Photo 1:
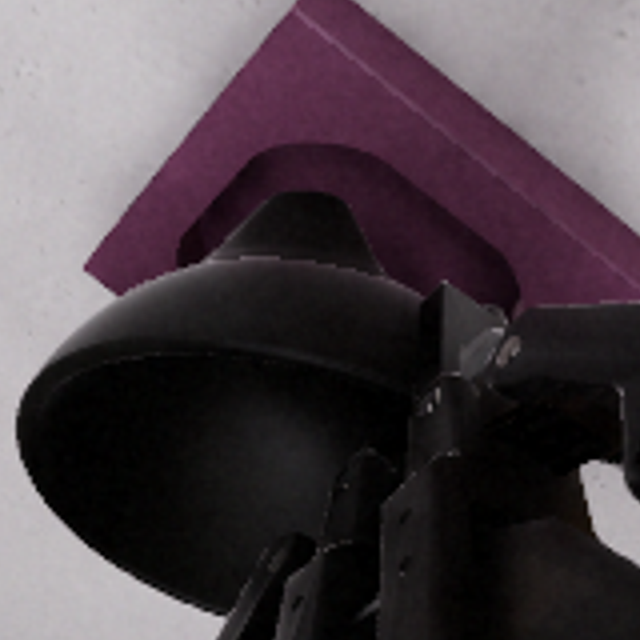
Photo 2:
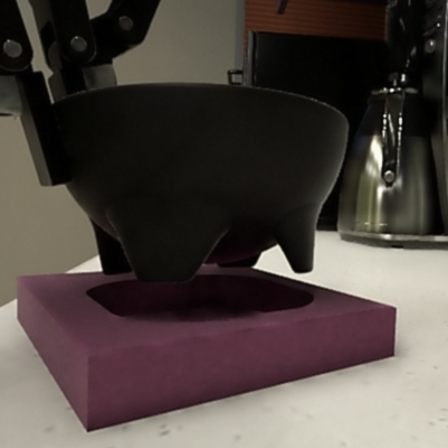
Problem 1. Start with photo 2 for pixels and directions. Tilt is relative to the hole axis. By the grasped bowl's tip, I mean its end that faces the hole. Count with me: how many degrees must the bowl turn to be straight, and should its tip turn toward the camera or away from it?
6 degrees, away from the camera.

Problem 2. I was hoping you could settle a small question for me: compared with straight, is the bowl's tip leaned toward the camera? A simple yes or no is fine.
Yes

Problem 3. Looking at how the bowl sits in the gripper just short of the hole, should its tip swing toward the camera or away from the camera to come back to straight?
Its tip should swing 6° away from the camera.

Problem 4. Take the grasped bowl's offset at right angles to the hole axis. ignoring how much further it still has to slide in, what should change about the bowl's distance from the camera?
make it closer

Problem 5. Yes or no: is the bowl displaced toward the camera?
No

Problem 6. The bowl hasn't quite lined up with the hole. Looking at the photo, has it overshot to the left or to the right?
It has overshot to the right.

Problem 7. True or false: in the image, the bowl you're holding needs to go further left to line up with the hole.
True

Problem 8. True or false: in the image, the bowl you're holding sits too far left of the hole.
False

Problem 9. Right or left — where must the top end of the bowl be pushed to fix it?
It must be pushed to the right.
